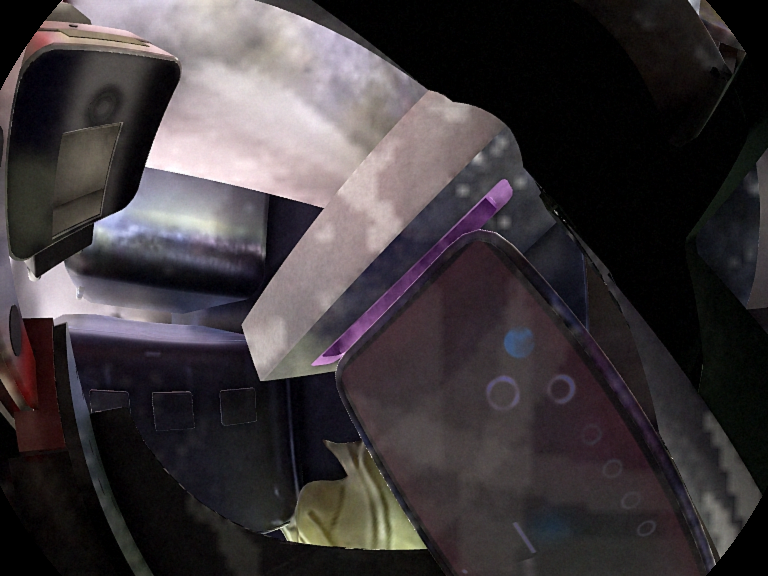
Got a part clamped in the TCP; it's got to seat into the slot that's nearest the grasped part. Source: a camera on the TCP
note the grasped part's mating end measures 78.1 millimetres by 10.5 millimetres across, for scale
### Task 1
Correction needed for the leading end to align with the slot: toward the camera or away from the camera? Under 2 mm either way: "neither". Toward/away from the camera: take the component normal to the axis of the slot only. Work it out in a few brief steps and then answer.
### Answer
Leading end at (398, 304), slot at (402, 289)
Gap along the axis ≈ 1.8 mm
Pushed straight in, it lands at (396, 300)
Its miss has a component of 5.1 px away from the camera
Scale that way ≈ 1.2 px/mm
Offset = 5.1 / 1.2 = 4.2 mm
Answer: Toward
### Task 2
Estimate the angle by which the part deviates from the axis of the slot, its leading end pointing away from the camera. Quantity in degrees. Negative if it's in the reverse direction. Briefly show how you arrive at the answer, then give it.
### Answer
If it were straight, the part would be seen about 68° from end-on
It's seen about 65° from end-on
Its rear end leans 68 - 65 = 3° toward the camera, so its leading end points away from the camera
Answer: 3
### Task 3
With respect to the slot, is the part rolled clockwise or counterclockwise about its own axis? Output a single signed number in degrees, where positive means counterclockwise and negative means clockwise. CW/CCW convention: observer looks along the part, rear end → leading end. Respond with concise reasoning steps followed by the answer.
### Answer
Across its leading end, its midline runs from (343, 359) to (468, 232)
Matched to the slot, that would run from (342, 359) to (469, 233)
So it's rolled about 1° counterclockwise
Answer: 1
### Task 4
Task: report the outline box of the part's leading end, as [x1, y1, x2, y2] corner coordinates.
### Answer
[334, 227, 474, 360]
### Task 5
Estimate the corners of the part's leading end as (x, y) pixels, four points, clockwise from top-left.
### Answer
(462, 227), (474, 236), (352, 358), (334, 360)
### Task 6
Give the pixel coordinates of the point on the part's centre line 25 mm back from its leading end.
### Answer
(440, 367)
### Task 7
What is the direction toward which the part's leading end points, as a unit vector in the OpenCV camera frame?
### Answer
[-0.47, -0.73, 0.49]
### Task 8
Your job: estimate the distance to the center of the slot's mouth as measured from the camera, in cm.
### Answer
9.5 cm
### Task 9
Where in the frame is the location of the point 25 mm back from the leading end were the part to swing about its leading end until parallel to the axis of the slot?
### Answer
(439, 368)
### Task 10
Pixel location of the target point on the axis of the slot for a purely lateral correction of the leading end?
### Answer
(405, 294)
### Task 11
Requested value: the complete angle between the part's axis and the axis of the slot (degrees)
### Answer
4°
